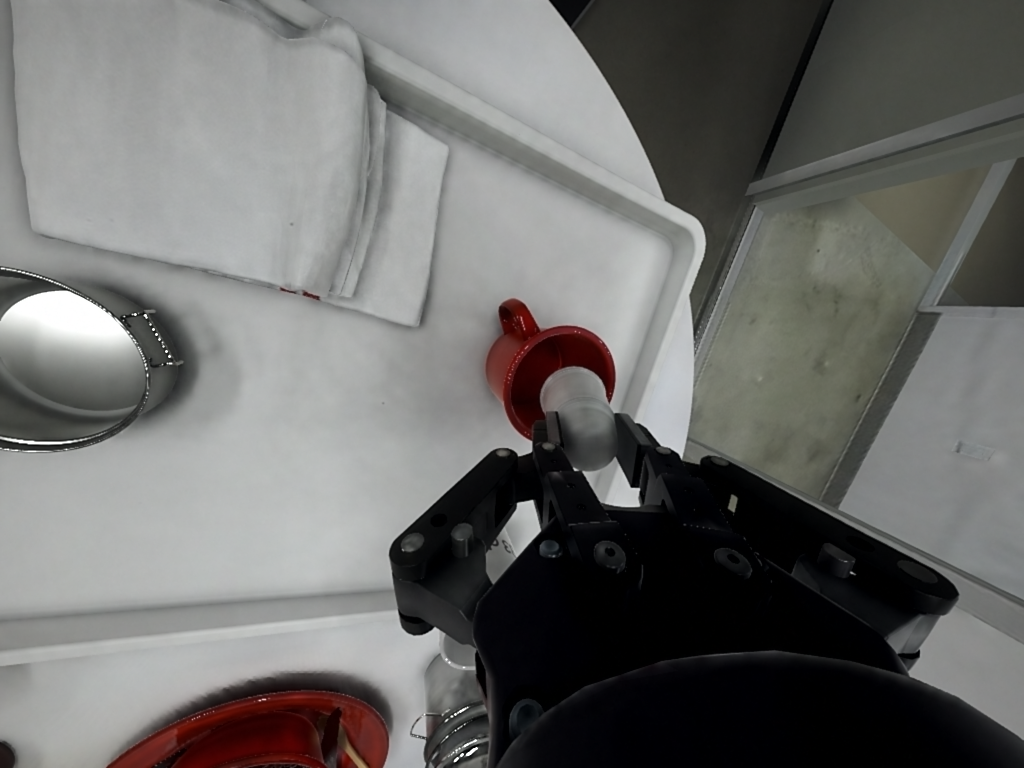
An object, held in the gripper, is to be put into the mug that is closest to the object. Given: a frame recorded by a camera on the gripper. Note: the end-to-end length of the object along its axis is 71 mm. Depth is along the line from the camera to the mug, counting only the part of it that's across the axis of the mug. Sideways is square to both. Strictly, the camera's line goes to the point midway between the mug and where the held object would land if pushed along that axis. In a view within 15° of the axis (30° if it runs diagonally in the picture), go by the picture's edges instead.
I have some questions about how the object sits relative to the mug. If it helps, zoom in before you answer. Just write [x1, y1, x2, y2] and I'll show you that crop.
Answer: [410, 230, 650, 470]
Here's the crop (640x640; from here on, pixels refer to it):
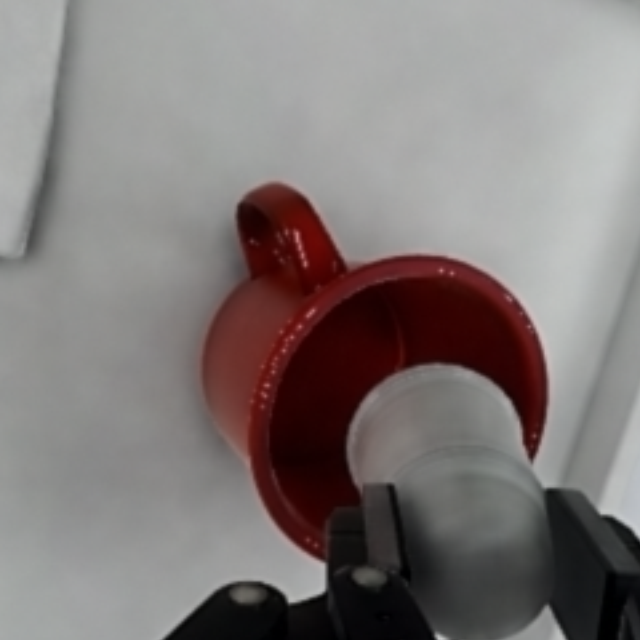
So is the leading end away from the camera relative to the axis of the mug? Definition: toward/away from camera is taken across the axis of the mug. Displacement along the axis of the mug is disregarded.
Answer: yes
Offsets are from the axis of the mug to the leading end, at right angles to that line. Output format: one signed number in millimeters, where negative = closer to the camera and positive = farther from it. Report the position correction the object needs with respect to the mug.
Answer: -3
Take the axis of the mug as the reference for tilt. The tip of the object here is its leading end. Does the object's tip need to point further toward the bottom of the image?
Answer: Yes
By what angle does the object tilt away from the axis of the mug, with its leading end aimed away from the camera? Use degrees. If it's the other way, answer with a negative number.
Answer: 17
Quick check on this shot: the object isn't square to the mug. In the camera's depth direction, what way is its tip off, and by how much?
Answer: Away from the camera, 17°
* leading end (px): [433, 446]
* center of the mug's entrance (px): [411, 424]
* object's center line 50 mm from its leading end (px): [466, 534]
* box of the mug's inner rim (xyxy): [270, 274, 538, 560]
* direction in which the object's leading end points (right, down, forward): [0.06, -0.32, 0.95]
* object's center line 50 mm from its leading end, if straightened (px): [554, 519]
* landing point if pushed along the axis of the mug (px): [415, 435]
